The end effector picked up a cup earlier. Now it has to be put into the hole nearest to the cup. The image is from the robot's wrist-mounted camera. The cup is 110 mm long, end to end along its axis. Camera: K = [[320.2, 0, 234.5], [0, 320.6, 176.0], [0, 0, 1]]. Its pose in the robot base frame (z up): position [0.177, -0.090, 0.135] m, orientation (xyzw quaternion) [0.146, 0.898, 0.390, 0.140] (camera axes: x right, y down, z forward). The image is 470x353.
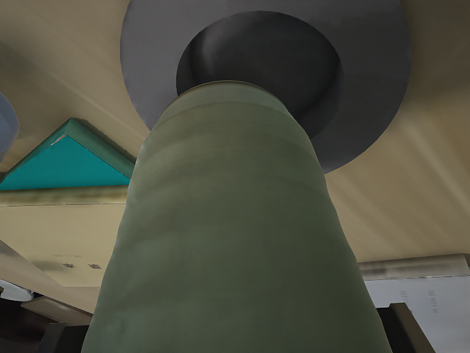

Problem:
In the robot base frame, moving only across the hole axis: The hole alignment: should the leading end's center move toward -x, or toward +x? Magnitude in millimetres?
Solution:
18.9 mm -x

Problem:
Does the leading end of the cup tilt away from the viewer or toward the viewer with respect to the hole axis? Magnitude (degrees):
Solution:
2° away

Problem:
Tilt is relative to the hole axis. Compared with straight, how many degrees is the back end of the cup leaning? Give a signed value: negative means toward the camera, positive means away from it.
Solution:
-2°

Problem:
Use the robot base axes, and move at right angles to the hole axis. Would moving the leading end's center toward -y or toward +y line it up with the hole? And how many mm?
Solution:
10.3 mm -y

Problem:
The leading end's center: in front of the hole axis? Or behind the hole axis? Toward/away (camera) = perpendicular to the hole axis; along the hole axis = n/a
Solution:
behind

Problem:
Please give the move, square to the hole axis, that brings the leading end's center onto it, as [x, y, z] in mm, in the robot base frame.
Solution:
[-18.9, -10.3, 0.0]

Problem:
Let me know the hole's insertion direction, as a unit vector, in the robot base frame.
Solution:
[0.00, 0.00, -1.00]

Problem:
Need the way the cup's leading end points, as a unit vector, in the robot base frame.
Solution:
[0.18, -0.06, -0.98]

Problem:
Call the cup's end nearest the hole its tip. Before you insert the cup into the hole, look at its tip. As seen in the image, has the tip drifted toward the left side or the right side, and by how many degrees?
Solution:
The left side, 11 degrees

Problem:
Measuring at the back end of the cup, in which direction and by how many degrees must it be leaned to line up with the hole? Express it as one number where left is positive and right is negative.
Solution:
+11°

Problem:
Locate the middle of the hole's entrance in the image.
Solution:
[256, 95]

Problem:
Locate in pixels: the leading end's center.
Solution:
[224, 135]

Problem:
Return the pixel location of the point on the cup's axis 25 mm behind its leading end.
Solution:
[226, 174]

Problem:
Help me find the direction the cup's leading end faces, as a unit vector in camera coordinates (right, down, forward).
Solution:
[-0.06, -0.74, 0.67]

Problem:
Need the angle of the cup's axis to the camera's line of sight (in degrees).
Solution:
41

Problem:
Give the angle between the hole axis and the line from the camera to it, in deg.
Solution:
34

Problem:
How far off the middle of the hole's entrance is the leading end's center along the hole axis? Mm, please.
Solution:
10.5 mm

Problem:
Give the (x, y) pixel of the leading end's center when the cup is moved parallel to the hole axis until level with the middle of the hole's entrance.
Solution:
[227, 121]

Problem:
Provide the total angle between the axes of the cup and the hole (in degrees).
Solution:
11
